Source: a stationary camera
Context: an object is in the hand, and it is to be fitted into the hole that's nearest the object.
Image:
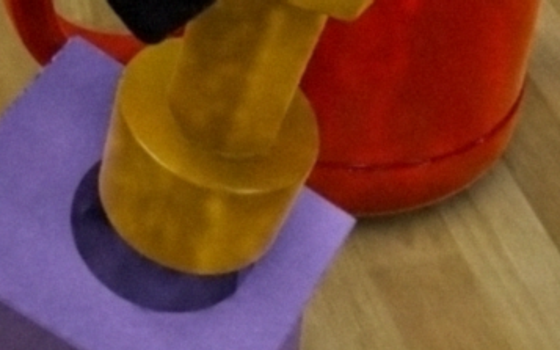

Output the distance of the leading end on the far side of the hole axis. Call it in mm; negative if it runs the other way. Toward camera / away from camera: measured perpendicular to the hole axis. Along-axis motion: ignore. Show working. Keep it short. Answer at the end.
Leading end at (191, 199), hole at (167, 225)
Gap along the axis ≈ 6.4 mm
Pushed straight in, it lands at (184, 218)
Its miss has a component of 12.3 px to the far side
Scale that way ≈ 5.36 px/mm
Offset = 12.3 / 5.36 = 2.3 mm
Final answer: 2.3
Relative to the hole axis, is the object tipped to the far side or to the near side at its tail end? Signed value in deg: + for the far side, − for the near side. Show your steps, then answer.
Leading end at (191, 199)
30 mm back along its center line: (242, 53)
If it were straight, that would be at (236, 81)
The difference has a component of 30.3 px to the far side
At about 6.27 px/mm, that's 30.3 / 6.27 = 4.8 mm
Its tail end leans asin(4.8 / 30) = 9° that way, so its leading end points to the near side
Final answer: 9
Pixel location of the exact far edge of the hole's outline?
(195, 151)
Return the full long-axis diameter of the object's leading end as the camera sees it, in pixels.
187
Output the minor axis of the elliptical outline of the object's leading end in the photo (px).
138
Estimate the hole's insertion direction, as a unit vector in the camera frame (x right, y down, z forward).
[-0.31, 0.31, 0.90]
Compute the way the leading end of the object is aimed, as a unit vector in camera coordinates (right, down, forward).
[-0.33, 0.45, 0.83]
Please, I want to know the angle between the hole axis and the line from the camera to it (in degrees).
30
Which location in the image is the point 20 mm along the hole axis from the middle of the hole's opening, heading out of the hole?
(191, 159)
